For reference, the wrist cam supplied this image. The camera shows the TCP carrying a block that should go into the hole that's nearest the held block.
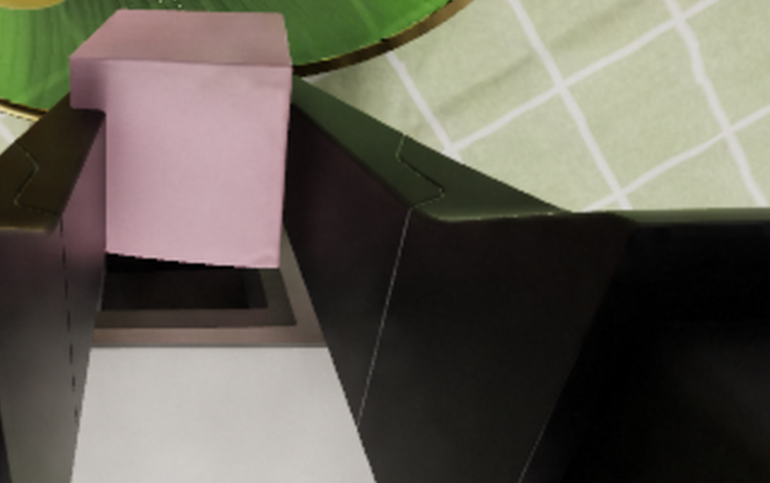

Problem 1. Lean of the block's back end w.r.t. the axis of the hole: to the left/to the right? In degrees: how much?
Right, 1°

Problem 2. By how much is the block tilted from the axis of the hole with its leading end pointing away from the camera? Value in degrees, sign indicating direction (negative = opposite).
0

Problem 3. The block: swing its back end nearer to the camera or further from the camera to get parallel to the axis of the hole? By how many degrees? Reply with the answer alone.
0°

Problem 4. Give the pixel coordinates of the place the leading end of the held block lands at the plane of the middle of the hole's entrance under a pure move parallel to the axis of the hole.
(188, 287)

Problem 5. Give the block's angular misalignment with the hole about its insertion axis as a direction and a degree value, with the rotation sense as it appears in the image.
clockwise 11 deg

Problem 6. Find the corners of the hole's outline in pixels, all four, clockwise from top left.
(102, 205), (241, 203), (269, 309), (84, 310)

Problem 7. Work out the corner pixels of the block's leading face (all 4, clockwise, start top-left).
(124, 155), (276, 168), (279, 275), (74, 250)

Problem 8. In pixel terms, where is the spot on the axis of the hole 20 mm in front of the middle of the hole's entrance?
(172, 165)

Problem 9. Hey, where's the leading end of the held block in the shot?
(187, 204)

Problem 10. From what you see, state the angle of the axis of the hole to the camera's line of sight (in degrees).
54°

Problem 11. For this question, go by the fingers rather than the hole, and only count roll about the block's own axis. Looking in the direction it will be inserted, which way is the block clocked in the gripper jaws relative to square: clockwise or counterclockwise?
Clockwise

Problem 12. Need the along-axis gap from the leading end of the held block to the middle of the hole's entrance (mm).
18.3 mm

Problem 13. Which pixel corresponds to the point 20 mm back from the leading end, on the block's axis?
(187, 105)

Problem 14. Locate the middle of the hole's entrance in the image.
(174, 249)

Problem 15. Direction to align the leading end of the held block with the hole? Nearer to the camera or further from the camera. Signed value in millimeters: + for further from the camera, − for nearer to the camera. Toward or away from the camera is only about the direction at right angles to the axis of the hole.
+11.8

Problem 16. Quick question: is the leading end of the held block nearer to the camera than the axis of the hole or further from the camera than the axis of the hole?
Nearer

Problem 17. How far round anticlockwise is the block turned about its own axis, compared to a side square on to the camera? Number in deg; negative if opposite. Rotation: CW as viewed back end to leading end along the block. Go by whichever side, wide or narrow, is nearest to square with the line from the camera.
-8

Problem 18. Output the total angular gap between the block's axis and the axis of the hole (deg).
1°
